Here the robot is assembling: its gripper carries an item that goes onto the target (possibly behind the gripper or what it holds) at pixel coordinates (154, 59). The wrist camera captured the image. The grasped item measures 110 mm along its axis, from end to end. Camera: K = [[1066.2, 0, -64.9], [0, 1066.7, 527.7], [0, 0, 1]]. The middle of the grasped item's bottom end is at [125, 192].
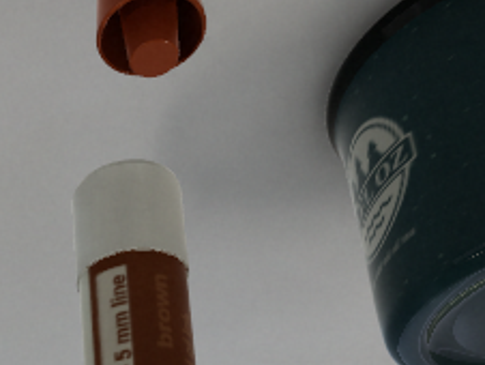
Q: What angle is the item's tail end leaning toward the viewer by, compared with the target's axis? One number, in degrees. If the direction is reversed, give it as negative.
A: -1
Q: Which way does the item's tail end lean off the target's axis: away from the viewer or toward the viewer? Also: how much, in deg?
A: Away, 1°
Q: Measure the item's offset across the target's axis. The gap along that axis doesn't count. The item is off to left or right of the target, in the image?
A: Left
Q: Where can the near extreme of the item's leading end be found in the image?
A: [120, 157]
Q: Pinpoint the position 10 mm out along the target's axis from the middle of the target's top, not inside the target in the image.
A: [160, 106]
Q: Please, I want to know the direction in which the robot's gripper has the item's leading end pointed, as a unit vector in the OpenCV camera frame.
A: [-0.01, -0.94, 0.34]
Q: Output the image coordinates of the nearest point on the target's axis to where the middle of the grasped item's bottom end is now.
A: [170, 183]
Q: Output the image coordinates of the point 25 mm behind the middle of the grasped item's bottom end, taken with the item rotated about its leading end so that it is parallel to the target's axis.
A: [139, 324]
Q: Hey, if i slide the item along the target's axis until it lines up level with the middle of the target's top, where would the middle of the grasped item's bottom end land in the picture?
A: [111, 69]
